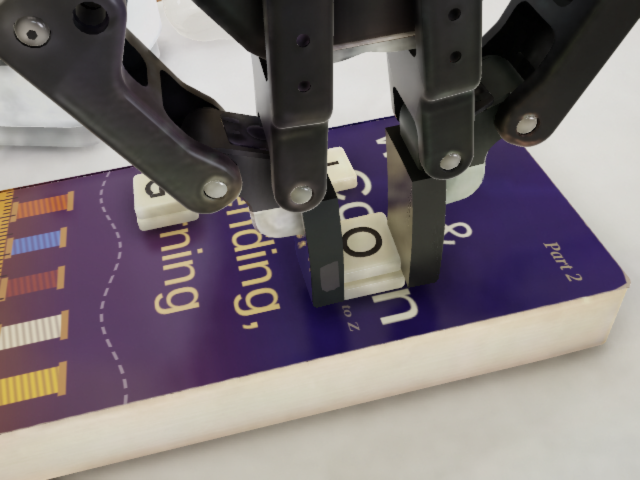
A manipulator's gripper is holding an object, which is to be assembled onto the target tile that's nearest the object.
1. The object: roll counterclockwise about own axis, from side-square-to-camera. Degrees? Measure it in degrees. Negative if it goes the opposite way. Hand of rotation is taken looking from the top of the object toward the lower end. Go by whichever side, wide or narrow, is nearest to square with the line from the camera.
16

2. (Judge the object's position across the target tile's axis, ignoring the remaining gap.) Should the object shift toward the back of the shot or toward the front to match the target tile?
Toward the front

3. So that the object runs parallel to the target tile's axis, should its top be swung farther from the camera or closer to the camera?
farther

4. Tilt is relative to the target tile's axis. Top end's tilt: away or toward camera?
toward

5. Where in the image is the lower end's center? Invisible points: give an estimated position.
(361, 251)

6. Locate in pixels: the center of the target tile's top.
(363, 260)

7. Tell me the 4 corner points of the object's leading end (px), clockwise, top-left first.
(320, 232), (383, 218), (403, 270), (337, 285)

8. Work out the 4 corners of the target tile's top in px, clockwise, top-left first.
(323, 245), (386, 231), (406, 276), (339, 291)

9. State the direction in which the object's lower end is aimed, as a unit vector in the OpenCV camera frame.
[0.05, 0.61, 0.79]

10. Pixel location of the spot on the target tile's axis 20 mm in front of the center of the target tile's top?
(361, 206)

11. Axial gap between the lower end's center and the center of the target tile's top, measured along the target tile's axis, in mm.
2 mm

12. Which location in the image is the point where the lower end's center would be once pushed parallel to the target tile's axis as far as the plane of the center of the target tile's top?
(361, 255)

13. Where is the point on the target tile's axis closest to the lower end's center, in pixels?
(363, 255)
